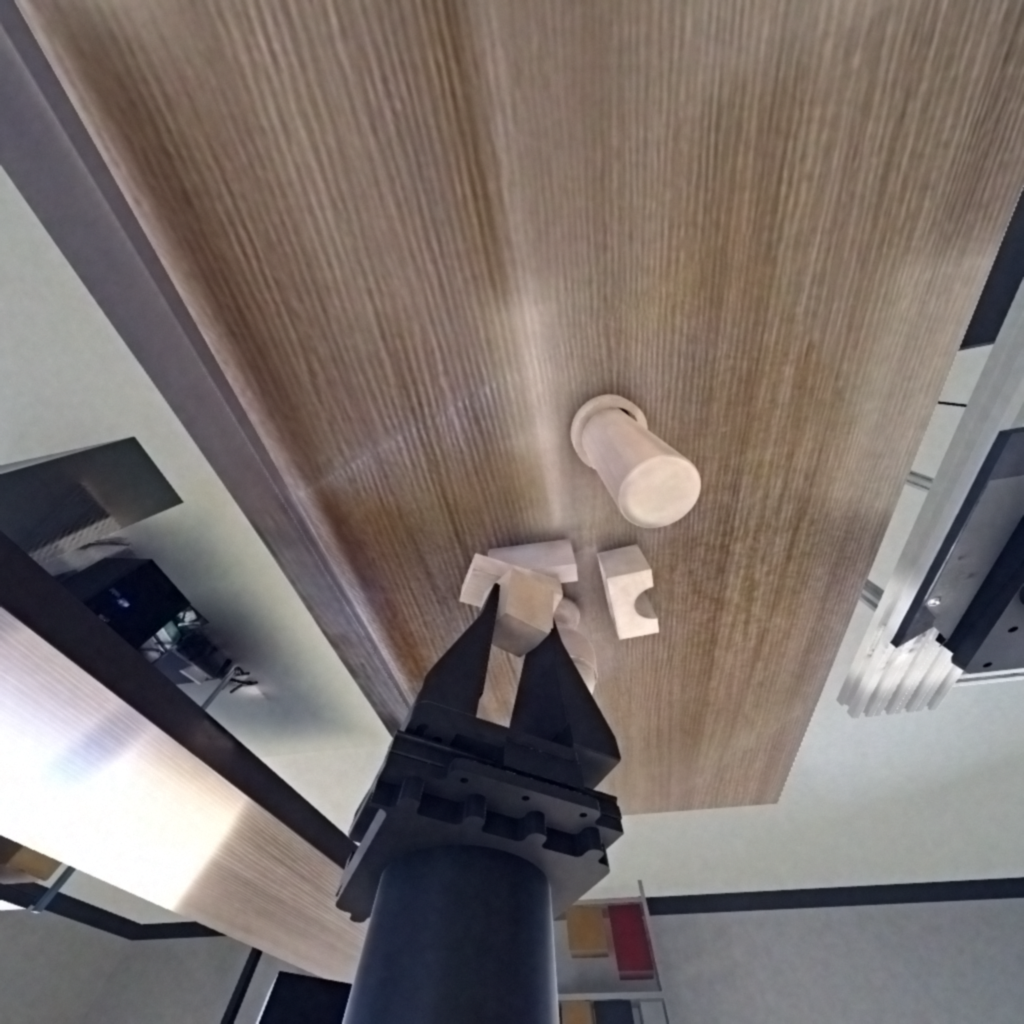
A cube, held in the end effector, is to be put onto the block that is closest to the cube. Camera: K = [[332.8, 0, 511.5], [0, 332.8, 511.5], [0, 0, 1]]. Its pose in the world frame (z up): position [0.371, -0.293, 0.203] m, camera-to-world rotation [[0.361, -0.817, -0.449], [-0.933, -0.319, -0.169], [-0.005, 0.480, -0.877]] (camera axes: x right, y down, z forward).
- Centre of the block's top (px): (511, 598)
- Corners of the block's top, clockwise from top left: (473, 567), (565, 595), (546, 626), (458, 601)
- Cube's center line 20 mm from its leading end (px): (514, 619)
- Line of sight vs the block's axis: 43°
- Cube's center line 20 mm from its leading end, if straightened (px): (518, 617)
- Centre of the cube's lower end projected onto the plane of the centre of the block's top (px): (518, 581)

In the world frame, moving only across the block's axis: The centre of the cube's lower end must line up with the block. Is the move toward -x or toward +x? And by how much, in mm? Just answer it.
14.4 mm -x

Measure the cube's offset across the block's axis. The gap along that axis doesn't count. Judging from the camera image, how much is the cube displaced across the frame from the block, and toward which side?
4.1 mm toward the right

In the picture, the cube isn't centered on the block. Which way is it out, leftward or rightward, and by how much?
Rightward, 4.1 mm

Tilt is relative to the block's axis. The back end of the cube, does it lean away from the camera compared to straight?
Yes

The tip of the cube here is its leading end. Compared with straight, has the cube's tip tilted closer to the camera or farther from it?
Closer to the camera.

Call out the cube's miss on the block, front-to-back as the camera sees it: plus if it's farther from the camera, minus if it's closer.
-13.8 mm

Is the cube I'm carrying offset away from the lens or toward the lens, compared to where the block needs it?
It's offset toward the lens.

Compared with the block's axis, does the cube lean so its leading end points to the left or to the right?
Right

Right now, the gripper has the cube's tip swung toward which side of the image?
Right

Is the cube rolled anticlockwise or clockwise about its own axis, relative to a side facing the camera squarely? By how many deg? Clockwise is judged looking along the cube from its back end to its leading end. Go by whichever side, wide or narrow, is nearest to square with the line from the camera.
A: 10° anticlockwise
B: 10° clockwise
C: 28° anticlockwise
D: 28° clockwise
D

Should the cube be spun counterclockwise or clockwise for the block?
Counterclockwise

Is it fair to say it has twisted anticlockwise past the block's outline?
No

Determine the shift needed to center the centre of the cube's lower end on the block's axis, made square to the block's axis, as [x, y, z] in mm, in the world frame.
[-14.4, -1.3, 0.0]

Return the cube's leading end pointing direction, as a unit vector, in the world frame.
[0.15, -0.07, -0.99]

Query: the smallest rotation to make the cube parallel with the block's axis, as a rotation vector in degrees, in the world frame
[4, 8, 0]
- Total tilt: 9°
